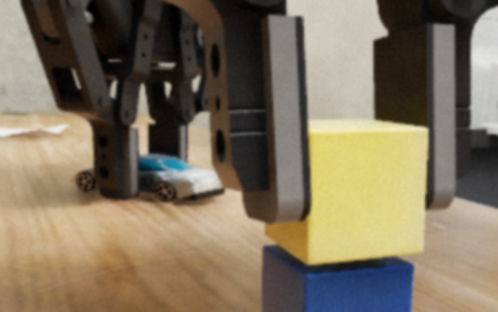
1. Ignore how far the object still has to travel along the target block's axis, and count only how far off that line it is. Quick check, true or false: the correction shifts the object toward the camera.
False

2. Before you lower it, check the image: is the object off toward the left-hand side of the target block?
No

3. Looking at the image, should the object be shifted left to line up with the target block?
Yes
